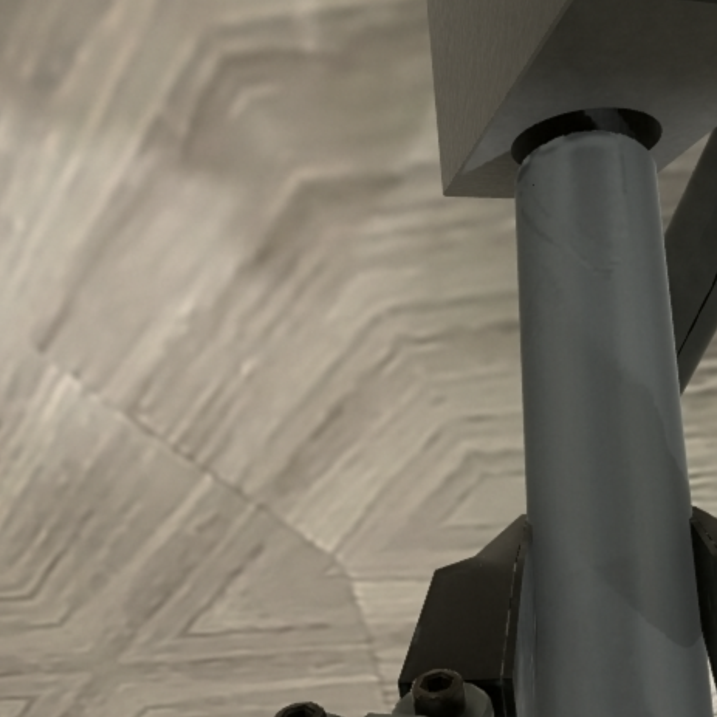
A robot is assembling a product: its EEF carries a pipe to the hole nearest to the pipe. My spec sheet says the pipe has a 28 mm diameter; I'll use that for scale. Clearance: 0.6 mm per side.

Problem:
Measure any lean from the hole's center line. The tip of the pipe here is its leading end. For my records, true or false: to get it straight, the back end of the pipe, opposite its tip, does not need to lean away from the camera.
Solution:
False
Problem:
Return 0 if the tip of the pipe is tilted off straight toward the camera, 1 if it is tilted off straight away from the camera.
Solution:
1
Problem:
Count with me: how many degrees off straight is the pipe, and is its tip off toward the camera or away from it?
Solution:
18 degrees, away from the camera.
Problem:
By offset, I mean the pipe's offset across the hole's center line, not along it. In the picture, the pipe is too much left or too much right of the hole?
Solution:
Too much left
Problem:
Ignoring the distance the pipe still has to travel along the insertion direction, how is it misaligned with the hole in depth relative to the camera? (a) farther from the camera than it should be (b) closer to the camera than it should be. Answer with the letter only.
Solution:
a
